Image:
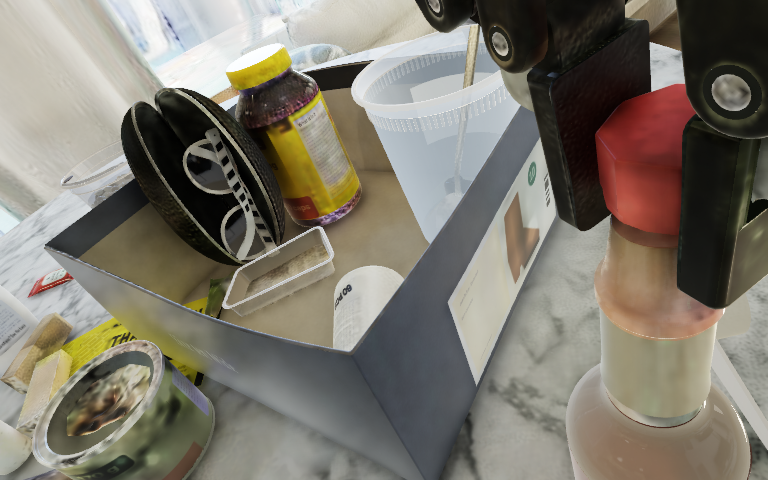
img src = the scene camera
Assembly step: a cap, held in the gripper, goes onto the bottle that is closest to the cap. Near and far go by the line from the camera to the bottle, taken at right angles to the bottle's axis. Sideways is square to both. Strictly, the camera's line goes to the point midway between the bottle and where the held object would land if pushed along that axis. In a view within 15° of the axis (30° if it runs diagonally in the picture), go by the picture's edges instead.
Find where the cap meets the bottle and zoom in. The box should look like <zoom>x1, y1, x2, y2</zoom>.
<zoom>508, 90, 768, 350</zoom>
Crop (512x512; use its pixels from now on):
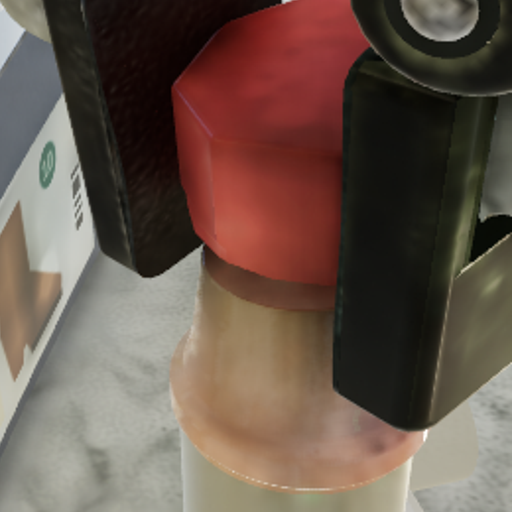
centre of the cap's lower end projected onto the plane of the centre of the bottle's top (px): (325, 254)
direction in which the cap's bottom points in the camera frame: [0.38, 0.68, 0.63]
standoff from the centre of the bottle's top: 7.7 mm
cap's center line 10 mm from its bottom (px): (333, 106)

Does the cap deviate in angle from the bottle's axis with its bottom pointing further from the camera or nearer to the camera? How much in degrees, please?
4° further

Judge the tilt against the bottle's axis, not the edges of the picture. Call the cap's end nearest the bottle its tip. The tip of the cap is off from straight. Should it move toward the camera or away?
toward
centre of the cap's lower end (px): (330, 192)
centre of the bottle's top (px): (301, 249)
